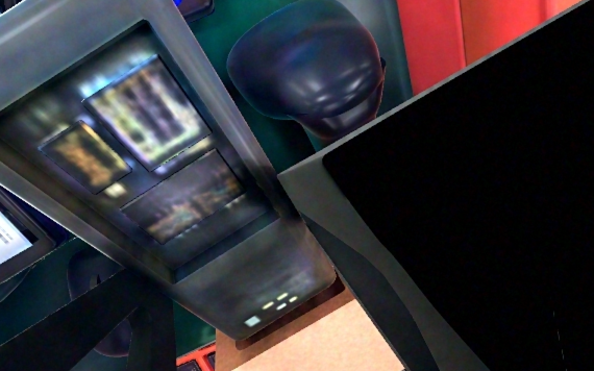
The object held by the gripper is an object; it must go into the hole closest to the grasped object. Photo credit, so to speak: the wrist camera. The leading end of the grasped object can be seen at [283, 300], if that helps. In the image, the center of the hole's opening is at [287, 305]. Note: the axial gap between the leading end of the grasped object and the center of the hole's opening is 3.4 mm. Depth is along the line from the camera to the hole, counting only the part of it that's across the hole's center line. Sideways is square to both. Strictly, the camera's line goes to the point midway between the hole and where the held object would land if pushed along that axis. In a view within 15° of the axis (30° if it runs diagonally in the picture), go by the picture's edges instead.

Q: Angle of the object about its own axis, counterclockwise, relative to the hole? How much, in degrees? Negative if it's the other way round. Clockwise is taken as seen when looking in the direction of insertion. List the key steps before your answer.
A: Across its leading end, its midline runs from [237, 329] to [330, 270]
Matched to the hole, that would run from [237, 328] to [330, 271]
So it's rolled about 1° counterclockwise
=> 1
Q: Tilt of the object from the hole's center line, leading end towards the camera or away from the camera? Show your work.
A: If it were straight, the object would be seen about 49° from end-on
It's seen about 33° from end-on
Its rear end leans 49 - 33 = 16° towards the camera, so its leading end points away from the camera
=> Away
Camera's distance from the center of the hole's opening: 12.3 cm
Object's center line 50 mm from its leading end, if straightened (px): [218, 202]
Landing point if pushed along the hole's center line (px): [287, 305]
